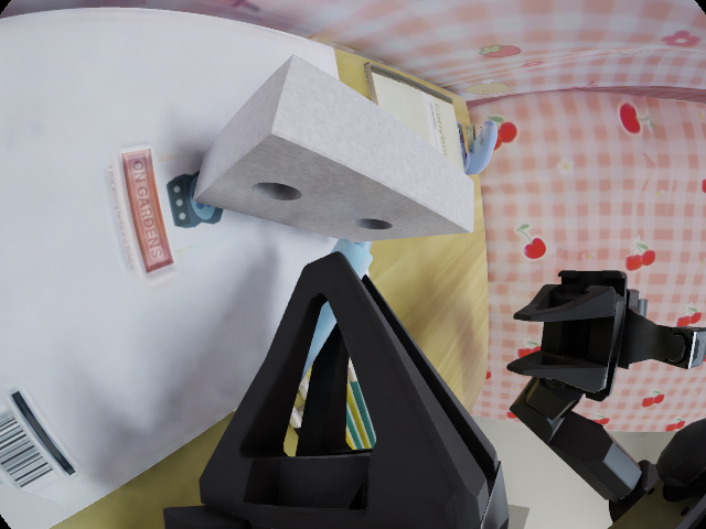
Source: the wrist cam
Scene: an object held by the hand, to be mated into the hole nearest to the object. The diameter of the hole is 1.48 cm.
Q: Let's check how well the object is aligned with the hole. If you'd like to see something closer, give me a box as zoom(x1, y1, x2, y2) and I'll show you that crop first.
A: zoom(300, 180, 430, 310)
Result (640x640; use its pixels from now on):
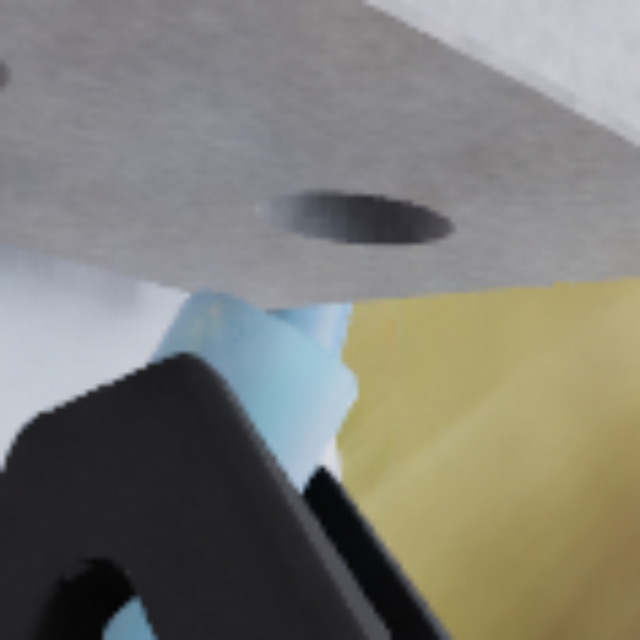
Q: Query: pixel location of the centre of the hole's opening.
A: (354, 220)
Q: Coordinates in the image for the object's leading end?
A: (275, 340)
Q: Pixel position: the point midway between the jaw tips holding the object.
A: (181, 444)
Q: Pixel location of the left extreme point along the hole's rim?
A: (254, 210)
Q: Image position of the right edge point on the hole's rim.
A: (453, 231)
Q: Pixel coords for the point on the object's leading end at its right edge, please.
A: (361, 387)
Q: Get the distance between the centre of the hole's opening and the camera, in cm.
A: 10.9 cm
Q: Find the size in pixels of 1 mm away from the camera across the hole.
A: 3.4
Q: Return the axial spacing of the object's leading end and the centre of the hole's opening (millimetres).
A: 10.3 mm
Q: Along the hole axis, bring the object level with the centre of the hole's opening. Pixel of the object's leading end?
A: (290, 198)
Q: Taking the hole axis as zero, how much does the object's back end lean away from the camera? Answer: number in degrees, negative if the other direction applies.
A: -4
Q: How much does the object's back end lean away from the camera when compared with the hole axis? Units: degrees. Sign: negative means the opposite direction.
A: -4
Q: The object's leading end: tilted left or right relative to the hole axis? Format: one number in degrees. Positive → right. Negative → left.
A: 24
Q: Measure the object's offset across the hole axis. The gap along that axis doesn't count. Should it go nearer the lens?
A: No
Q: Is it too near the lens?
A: Yes
